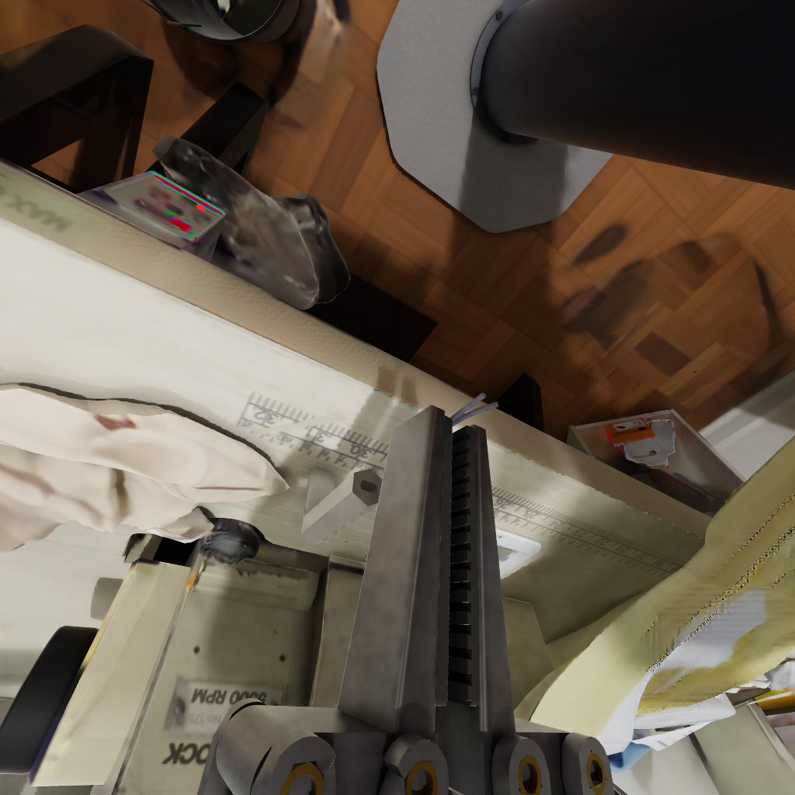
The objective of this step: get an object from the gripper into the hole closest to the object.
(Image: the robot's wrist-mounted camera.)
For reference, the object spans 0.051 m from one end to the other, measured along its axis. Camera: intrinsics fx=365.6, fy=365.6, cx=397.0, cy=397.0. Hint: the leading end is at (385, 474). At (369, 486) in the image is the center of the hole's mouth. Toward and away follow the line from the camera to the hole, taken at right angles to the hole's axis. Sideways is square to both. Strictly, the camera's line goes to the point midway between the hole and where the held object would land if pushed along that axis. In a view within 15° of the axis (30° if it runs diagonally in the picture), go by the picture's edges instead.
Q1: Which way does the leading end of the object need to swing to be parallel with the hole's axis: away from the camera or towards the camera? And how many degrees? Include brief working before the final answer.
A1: If it were straight, the object would be seen about 40° from end-on
It's seen about 41° from end-on
Its tail end leans 41 - 40 = 1° away from the camera, so its leading end points towards the camera
Final answer: away, 1°

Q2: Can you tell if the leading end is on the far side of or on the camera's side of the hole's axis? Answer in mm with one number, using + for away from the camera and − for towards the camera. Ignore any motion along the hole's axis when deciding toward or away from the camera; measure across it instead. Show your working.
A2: Leading end at (385, 474), hole at (369, 486)
Gap along the axis ≈ 14.7 mm
Pushed straight in, it lands at (365, 490)
Its miss has a component of 5.0 px towards the camera
Scale that way ≈ 2.17 px/mm
Offset = 5.0 / 2.17 = 2.3 mm
Final answer: -2.3

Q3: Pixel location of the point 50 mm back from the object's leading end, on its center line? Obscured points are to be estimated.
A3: (485, 397)

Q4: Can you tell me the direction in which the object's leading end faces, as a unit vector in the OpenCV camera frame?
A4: [-0.54, 0.54, 0.64]

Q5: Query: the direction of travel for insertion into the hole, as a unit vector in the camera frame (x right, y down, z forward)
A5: [-0.53, 0.54, 0.65]

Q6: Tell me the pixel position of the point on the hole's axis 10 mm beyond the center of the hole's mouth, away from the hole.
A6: (382, 476)

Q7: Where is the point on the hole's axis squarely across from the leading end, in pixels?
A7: (389, 470)
